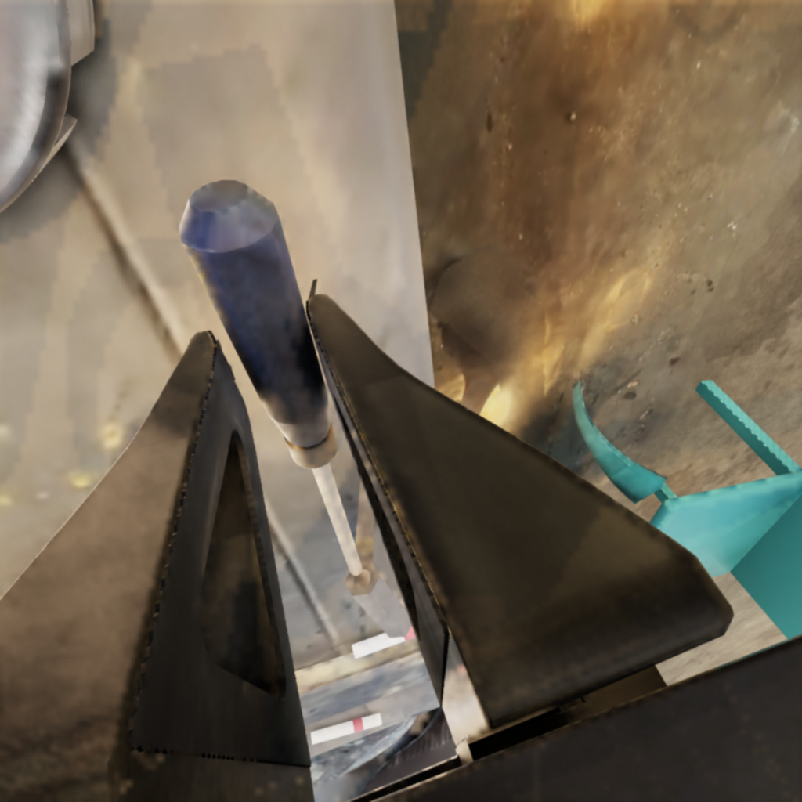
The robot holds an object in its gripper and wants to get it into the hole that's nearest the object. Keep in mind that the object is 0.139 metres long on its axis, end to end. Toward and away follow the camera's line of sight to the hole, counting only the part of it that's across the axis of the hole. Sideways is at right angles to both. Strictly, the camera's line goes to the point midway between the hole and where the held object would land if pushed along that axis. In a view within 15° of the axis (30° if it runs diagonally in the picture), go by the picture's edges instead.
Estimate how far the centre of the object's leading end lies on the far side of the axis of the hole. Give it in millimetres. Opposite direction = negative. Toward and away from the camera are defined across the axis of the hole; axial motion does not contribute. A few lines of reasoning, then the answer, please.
Leading end at (356, 569), hole at (362, 578)
Gap along the axis ≈ 2.8 mm
Pushed straight in, it lands at (359, 573)
Its miss has a component of 6.1 px further from the camera
Scale that way ≈ 2.46 px/mm
Offset = 6.1 / 2.46 = 2.5 mm
=> 2.5

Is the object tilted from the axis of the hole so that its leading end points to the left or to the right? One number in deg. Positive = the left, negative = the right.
7

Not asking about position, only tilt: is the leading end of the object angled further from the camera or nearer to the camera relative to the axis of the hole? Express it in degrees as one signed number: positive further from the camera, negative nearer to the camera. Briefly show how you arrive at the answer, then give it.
If it were straight, the object would be seen about 33° from end-on
It's seen about 22° from end-on
Its rear end leans 33 - 22 = 11° nearer to the camera, so its leading end points further from the camera
=> 11
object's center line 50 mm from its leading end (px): (332, 504)
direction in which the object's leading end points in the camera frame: [0.06, 0.62, 0.78]
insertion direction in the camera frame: [0.29, 0.66, 0.69]
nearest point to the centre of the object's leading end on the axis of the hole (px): (359, 575)
